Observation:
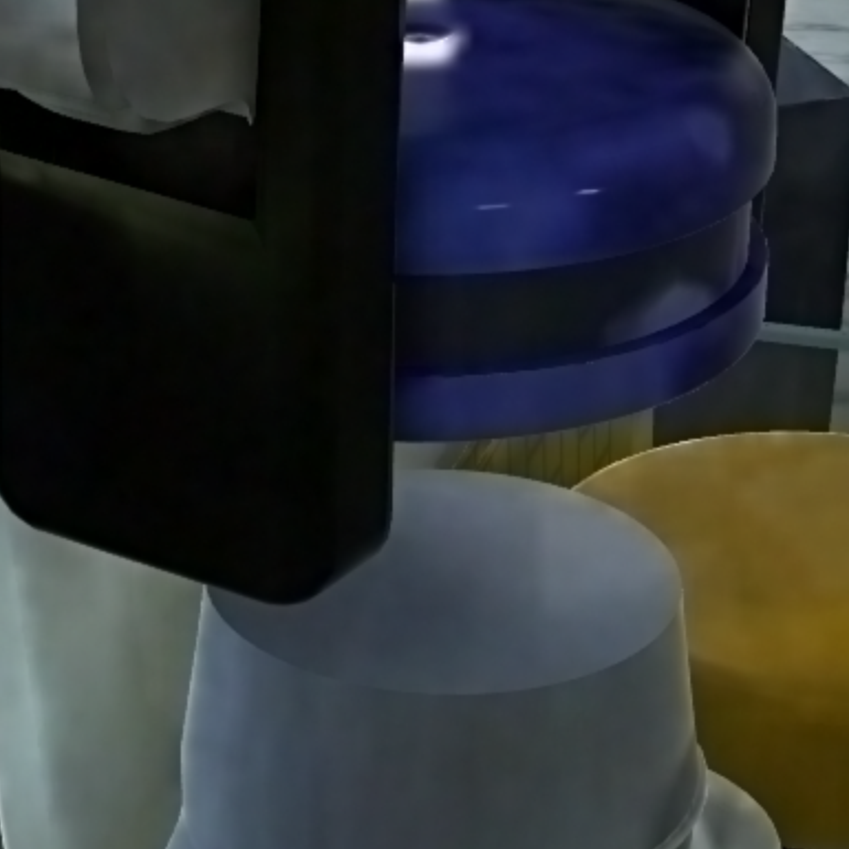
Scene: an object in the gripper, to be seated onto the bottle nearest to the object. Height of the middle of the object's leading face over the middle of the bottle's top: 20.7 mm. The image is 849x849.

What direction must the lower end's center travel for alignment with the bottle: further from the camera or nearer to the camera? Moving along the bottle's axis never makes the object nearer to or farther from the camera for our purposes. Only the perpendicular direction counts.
further
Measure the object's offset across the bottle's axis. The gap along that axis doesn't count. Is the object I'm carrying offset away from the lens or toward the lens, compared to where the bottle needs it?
It's offset toward the lens.
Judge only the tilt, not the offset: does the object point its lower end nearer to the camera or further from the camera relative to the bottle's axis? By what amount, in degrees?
nearer, 0.8 degrees
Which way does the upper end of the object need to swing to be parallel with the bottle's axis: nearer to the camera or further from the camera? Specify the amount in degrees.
nearer, 0.8 degrees
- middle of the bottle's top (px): [443, 570]
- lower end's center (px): [417, 298]
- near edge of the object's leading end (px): [413, 445]
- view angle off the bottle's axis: 61.5 degrees
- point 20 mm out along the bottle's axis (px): [449, 276]
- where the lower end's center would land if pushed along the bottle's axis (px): [413, 610]
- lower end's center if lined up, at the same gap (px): [449, 265]
